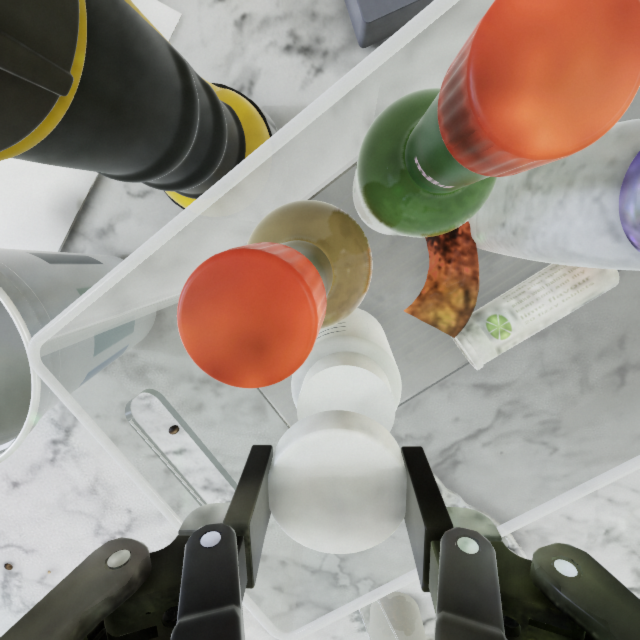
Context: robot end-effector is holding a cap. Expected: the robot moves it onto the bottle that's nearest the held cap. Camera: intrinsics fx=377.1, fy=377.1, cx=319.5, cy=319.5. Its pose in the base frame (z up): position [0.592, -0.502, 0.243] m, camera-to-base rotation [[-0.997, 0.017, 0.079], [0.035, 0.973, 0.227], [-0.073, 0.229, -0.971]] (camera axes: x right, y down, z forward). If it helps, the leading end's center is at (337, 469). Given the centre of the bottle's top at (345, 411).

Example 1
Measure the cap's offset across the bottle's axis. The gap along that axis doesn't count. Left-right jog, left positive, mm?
-2 mm

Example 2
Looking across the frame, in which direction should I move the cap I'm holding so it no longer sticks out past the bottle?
To the right.

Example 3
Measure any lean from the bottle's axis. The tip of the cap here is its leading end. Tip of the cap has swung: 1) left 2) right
1

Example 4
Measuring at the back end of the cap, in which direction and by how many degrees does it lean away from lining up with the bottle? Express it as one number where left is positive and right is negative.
-2°

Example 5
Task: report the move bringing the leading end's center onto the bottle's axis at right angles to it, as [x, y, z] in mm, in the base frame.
[-2.9, -10.1, 0.0]

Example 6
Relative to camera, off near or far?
Far

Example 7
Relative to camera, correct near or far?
Near

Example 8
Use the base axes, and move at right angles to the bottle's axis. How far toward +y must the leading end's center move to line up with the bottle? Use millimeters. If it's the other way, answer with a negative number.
-10

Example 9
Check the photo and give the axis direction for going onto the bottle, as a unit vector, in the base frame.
[0.00, 0.00, -1.00]
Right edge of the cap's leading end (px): (403, 472)
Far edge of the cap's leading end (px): (335, 525)
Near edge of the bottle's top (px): (347, 364)
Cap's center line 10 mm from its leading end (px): (337, 488)
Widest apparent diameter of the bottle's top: 99 px
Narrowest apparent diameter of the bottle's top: 89 px
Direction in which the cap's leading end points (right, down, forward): [0.04, -0.22, 0.97]
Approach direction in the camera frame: [0.07, -0.23, 0.97]
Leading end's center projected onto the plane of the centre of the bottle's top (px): (339, 433)
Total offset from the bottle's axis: 10 mm
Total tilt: 2 deg
